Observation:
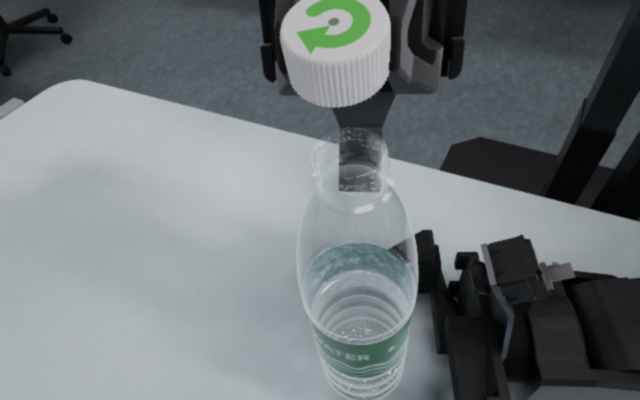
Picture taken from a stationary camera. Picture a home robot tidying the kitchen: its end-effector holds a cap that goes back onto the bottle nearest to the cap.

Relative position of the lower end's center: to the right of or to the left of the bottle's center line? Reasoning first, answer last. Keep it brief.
Lower end at (338, 68), bottle at (349, 151)
Gap along the axis ≈ 30.8 mm
Pushed straight on, it lands at (344, 142)
Its miss has a component of 4.3 px to the left
Scale that way ≈ 2.74 px/mm
Offset = 4.3 / 2.74 = 1.6 mm
Answer: left

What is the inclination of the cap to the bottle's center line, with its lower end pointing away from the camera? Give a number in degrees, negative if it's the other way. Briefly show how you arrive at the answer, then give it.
Lower end at (338, 68)
10 mm back along its center line: (335, 42)
If it were straight, that would be at (336, 37)
The difference has a component of 3.7 px nearer to the camera
At about 1.74 px/mm, that's 3.7 / 1.74 = 2.1 mm
Its top leans asin(2.1 / 10) = 12° that way, so its lower end points further from the camera
Answer: 12

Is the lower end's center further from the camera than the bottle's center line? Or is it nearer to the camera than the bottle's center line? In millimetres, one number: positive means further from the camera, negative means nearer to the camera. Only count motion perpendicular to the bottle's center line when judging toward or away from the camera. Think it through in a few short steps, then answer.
Lower end at (338, 68), bottle at (349, 151)
Gap along the axis ≈ 30.8 mm
Pushed straight on, it lands at (344, 142)
Its miss has a component of 9.0 px further from the camera
Scale that way ≈ 1.85 px/mm
Offset = 9.0 / 1.85 = 4.9 mm
Answer: 4.9

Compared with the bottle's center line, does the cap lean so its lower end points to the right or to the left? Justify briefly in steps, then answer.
Lower end at (338, 68)
10 mm back along its center line: (335, 42)
If it were straight, that would be at (336, 37)
The difference has a component of 1.0 px to the left
At about 3.44 px/mm, that's 1.0 / 3.44 = 0.3 mm
Its top leans asin(0.3 / 10) = 2° that way, so its lower end points to the right
Answer: right

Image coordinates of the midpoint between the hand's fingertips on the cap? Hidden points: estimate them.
(336, 47)

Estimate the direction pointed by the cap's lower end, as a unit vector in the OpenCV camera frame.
[0.13, 0.46, 0.88]

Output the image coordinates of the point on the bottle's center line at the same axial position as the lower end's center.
(344, 76)
